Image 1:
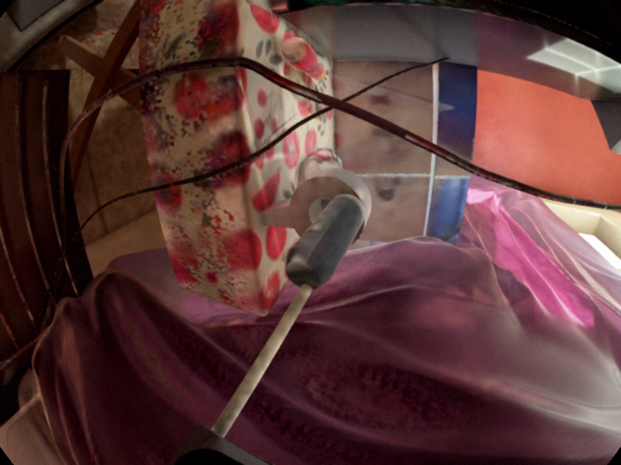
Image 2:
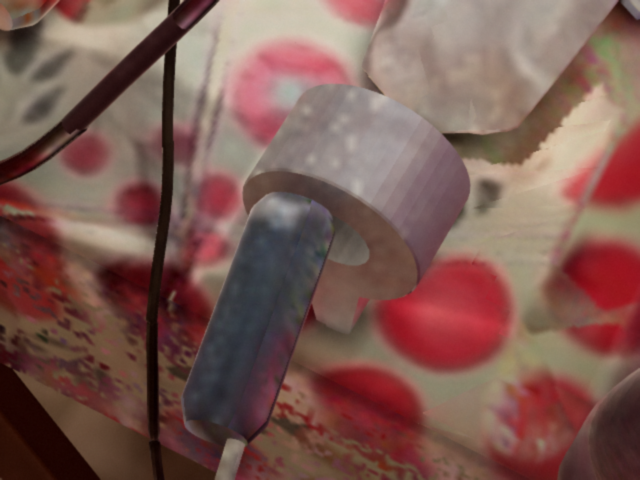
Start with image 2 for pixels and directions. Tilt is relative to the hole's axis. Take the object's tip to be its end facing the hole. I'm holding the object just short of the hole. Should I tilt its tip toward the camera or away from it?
Away from the camera.

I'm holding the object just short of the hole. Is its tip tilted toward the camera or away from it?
Toward the camera.

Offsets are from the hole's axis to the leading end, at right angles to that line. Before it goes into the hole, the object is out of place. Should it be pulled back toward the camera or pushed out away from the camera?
Pushed out

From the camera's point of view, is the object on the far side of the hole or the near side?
The near side

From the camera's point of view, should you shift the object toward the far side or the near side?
The far side

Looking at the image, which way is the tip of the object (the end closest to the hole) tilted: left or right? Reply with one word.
left

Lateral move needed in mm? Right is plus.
10.6 mm

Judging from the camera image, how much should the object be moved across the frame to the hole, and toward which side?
10.6 mm toward the right

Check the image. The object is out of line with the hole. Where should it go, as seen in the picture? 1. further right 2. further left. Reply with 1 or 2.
1
